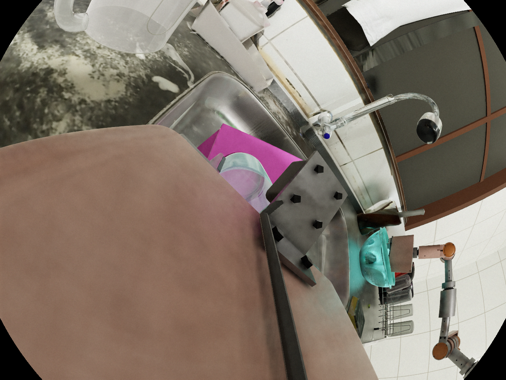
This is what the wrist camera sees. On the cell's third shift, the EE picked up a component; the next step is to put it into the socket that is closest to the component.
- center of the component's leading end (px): (240, 175)
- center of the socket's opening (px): (239, 178)
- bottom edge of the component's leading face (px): (240, 197)
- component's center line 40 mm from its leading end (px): (239, 189)
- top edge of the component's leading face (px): (240, 152)
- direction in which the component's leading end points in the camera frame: [-0.05, -0.38, 0.93]
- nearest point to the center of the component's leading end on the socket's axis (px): (241, 178)
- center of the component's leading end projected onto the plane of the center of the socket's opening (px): (238, 175)
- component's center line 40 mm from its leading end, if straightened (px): (250, 177)

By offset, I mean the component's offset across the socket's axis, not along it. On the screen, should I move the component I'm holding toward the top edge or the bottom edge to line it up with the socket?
bottom

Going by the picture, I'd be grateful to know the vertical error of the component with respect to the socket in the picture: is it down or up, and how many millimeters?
Up, 3 mm

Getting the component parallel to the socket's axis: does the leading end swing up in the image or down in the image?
down

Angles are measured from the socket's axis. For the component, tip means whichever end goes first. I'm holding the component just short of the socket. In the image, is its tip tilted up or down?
Up

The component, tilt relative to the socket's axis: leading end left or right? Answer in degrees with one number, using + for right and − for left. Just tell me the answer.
12.3

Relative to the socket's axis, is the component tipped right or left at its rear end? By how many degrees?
left, 12.3 deg
